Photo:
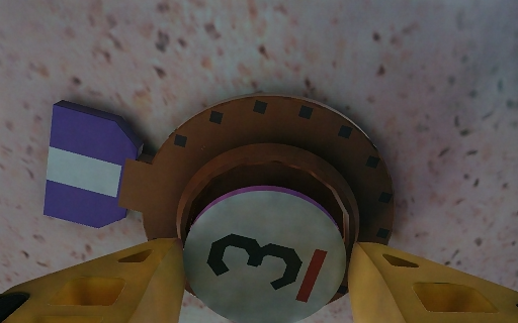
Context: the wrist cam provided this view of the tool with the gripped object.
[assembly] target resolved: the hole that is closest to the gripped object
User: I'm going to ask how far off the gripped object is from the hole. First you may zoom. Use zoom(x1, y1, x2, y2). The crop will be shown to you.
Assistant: zoom(170, 43, 450, 323)
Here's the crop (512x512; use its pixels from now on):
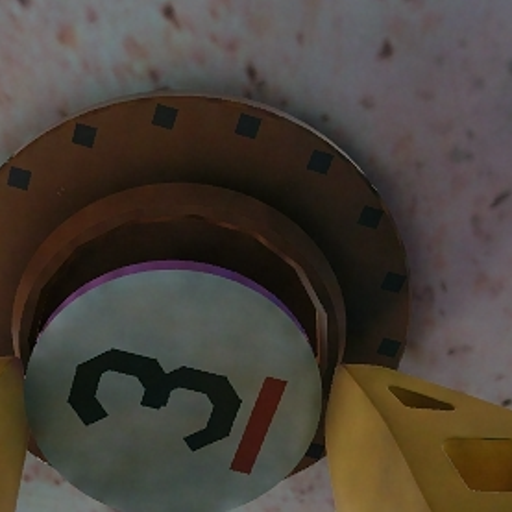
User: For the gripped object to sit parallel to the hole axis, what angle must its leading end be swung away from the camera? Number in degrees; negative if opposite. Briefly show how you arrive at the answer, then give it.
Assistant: Leading end at [172, 389]
10 mm back along its center line: [171, 437]
If it were straight, that would be at [172, 438]
The difference has a component of 1.2 px towards the camera
At about 6.4 px/mm, that's 1.2 / 6.4 = 0.2 mm
Its tail end leans asin(0.2 / 10) = 1° that way, so its leading end points away from the camera
Answer: -1
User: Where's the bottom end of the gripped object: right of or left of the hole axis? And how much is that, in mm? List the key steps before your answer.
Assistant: Leading end at [172, 389], hole at [178, 352]
Gap along the axis ≈ 6.0 mm
Pushed straight in, it lands at [172, 364]
Its miss has a component of 5.5 px left
Scale that way ≈ 6.85 px/mm
Offset = 5.5 / 6.85 = 0.8 mm
Answer: Left, 0.8 mm
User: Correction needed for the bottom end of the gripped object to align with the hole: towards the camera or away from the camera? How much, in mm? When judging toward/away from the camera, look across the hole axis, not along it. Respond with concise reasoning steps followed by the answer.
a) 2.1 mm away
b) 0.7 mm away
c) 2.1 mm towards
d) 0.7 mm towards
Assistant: Leading end at [172, 389], hole at [178, 352]
Gap along the axis ≈ 6.0 mm
Pushed straight in, it lands at [172, 364]
Its miss has a component of 12.4 px away from the camera
Scale that way ≈ 5.8 px/mm
Offset = 12.4 / 5.8 = 2.1 mm
Answer: c
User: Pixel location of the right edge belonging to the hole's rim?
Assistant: [326, 353]
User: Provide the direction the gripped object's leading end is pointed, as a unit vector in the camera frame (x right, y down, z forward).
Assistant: [0.02, -0.37, 0.93]
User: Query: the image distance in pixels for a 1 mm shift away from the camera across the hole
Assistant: 5.8
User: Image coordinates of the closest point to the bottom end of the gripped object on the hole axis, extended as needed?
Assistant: [178, 377]
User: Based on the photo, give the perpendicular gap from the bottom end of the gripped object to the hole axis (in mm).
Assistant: 2.3 mm
